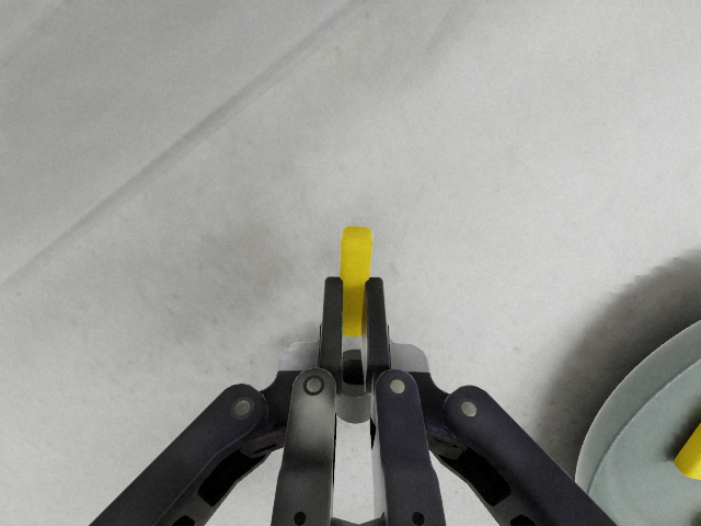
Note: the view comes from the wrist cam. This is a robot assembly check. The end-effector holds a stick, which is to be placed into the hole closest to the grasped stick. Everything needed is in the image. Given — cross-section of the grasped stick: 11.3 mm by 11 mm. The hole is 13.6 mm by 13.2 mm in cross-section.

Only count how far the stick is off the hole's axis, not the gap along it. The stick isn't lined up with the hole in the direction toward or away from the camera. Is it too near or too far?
Too far
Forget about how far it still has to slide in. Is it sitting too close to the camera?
No
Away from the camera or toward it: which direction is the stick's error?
Away from the camera.
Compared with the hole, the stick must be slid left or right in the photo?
Right
